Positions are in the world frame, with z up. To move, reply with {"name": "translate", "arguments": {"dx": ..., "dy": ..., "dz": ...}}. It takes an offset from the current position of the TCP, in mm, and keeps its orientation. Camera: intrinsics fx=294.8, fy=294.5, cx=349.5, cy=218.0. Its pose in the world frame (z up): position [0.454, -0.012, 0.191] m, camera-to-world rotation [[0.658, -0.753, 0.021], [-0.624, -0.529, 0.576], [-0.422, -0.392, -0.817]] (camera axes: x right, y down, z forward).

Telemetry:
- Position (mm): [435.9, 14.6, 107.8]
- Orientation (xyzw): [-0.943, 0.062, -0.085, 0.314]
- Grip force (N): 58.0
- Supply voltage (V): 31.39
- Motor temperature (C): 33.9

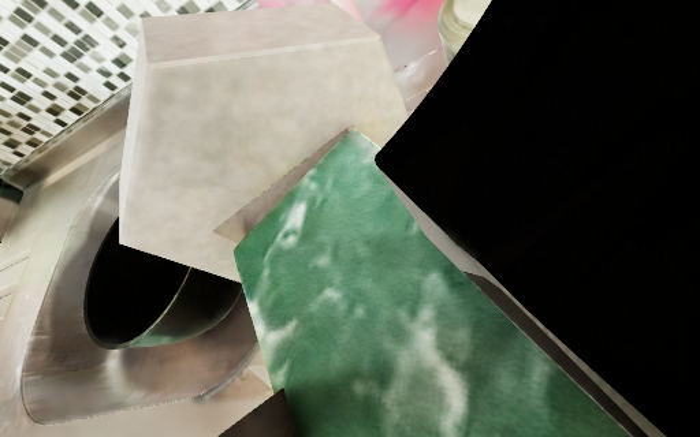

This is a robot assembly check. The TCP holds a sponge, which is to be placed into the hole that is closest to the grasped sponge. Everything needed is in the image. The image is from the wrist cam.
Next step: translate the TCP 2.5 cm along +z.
{"name": "translate", "arguments": {"dx": 0.0, "dy": 0.0, "dz": 25.0}}
